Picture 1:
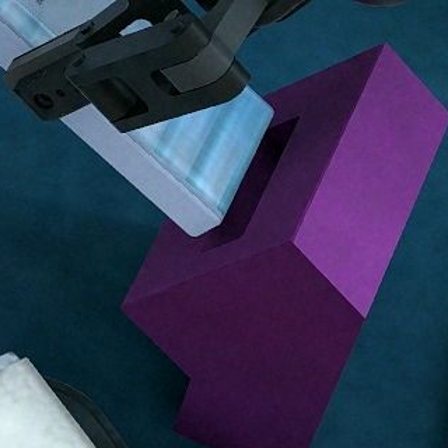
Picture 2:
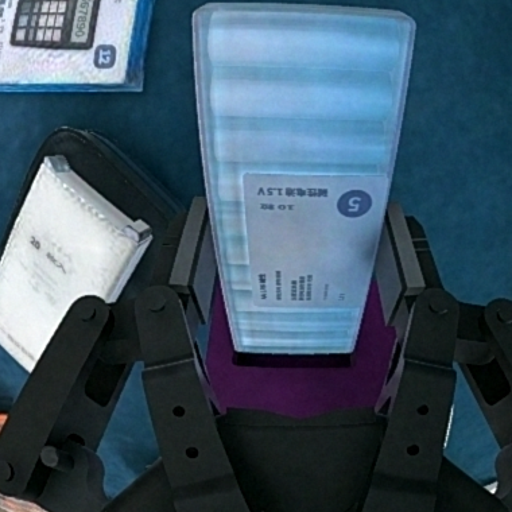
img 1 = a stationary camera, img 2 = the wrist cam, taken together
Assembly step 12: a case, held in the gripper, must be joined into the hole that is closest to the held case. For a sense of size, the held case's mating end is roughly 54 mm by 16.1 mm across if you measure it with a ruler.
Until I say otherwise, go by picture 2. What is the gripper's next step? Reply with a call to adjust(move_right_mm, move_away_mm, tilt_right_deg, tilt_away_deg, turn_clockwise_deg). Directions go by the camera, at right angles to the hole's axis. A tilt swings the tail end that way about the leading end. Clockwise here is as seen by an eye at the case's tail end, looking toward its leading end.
adjust(0.2, -2.3, 0, -5, 0)
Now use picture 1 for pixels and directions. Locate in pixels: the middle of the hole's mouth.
(250, 183)
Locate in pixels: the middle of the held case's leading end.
(236, 175)
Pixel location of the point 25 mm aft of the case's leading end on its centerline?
(182, 125)
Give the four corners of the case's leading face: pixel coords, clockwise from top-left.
(248, 128), (278, 111), (223, 224), (193, 240)
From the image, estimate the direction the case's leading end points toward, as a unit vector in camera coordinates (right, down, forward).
[0.69, 0.63, 0.34]
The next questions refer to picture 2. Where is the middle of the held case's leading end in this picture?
(294, 341)
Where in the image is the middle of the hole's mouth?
(294, 349)
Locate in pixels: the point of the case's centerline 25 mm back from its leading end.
(294, 312)
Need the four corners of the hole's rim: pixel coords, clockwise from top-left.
(235, 329), (353, 331), (357, 366), (231, 365)
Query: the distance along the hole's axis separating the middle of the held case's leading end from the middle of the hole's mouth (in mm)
5
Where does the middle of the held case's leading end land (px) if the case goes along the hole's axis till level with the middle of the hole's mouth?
(294, 345)
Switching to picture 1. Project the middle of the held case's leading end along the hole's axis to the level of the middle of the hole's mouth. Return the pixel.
(246, 185)
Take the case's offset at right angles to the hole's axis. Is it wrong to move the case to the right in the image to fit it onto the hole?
No
